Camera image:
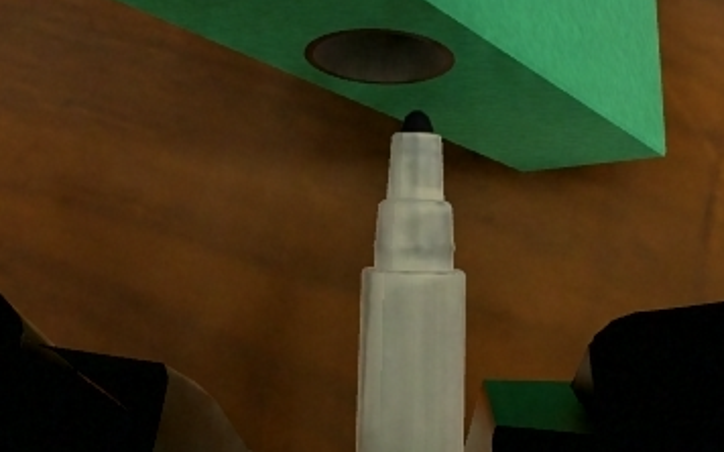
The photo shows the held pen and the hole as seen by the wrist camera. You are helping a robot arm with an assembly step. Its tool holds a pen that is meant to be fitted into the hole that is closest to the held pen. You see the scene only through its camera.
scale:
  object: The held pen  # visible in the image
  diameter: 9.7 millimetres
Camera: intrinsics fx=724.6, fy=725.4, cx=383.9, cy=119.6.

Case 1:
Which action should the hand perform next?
Swing the pen's rear end 8.3° closer to the camera, pivoting on its leading end. Shift the pen 3.8 mm left and 3.3 mm closer to the camera. Then guide it straight in.
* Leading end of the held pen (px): (417, 111)
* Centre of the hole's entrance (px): (379, 59)
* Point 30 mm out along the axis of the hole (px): (361, 400)
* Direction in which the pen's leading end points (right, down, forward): [0.03, -0.99, 0.15]
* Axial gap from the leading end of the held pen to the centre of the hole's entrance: 3.9 mm
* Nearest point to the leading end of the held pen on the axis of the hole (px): (377, 98)
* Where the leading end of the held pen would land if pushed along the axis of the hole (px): (418, 73)
